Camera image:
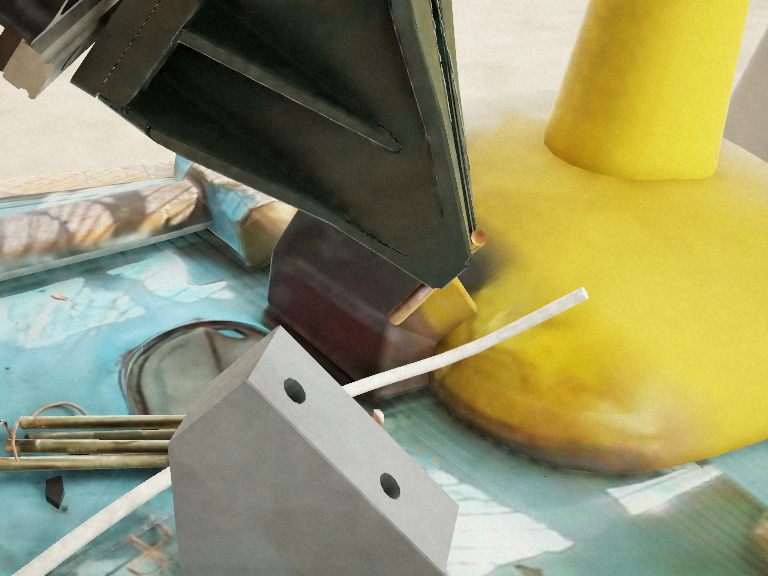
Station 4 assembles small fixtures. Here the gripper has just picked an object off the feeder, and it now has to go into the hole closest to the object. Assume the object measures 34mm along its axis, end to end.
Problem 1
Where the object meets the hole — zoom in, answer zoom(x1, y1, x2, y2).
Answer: zoom(250, 230, 470, 450)
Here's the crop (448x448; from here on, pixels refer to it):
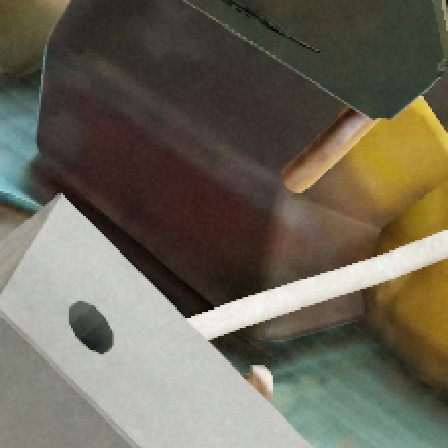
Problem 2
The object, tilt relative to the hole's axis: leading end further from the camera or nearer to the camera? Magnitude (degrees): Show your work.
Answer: If it were straight, the object would be seen about 65° from end-on
It's seen about 51° from end-on
Its rear end leans 65 - 51 = 14° nearer to the camera, so its leading end points further from the camera
So: further, 14 deg
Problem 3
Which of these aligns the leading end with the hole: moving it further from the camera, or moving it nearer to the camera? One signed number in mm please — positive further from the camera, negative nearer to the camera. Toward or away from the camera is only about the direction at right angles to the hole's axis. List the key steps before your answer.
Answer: Leading end at (292, 181), hole at (91, 327)
Gap along the axis ≈ 28.3 mm
Pushed straight in, it lands at (122, 315)
Its miss has a component of 31.9 px further from the camera
Scale that way ≈ 4.39 px/mm
Offset = 31.9 / 4.39 = 7.3 mm
So: -7.3
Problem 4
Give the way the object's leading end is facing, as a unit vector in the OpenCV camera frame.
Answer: [-0.56, 0.56, 0.62]
